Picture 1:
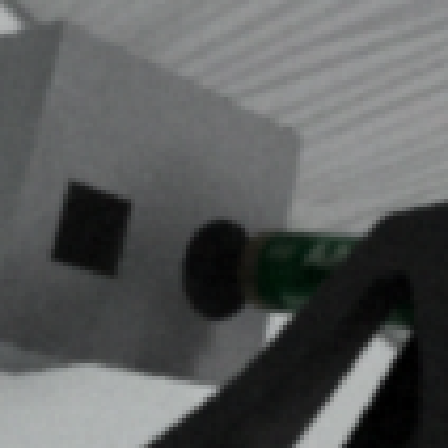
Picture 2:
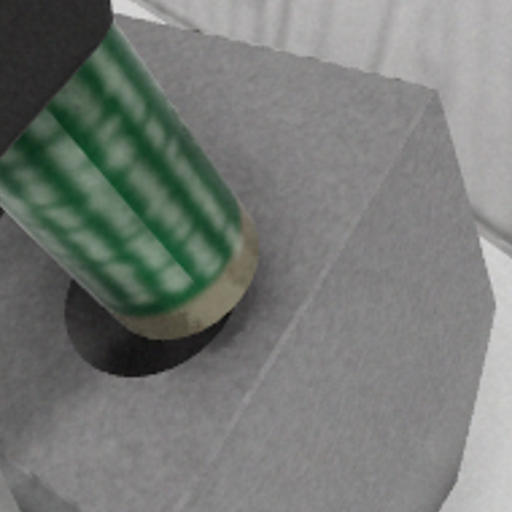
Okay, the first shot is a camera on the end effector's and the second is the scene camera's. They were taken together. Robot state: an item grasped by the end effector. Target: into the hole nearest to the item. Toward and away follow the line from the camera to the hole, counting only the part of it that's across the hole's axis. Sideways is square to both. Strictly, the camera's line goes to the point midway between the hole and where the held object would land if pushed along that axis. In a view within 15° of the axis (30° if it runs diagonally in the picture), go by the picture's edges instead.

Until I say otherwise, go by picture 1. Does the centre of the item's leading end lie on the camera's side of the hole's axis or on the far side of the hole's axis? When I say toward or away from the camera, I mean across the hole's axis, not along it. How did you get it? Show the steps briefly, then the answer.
Picture 1: leading end at (264, 270), hole at (221, 270)
Picture 2: leading end at (185, 269), hole at (150, 288)
Let g be the gap along the axis, d the offset away from picture 1's camera, and s the offset downward in picture 1
s ≈ -0.6 mm
In picture 1 it looks 7.4 mm out along the axis: 0.69 g + 0.72 d = 7.4
In picture 2 it looks -0.6 mm out along the axis: 0.64 g - 0.67 d - 0.38 s = -0.6
Solving: g = 4.7 mm, d = 5.7 mm
Final answer: Far side
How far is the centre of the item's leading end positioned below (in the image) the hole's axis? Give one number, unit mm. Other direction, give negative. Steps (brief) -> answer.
Leading end at (264, 270), hole at (221, 270)
Gap along the axis ≈ 4.7 mm
Pushed straight in, it lands at (245, 268)
Its miss has a component of 3.4 px up in the image
Scale that way ≈ 5.71 px/mm
Offset = 3.4 / 5.71 = 0.6 mm
Final answer: -0.6
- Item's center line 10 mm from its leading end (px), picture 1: (307, 274)
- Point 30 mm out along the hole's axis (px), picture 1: (361, 279)
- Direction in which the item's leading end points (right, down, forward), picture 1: [-0.66, 0.14, 0.74]
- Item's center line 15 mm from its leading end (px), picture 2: (99, 167)
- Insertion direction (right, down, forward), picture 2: [0.35, 0.55, 0.76]
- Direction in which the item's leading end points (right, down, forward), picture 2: [0.39, 0.53, 0.75]
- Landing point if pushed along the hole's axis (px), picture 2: (205, 296)
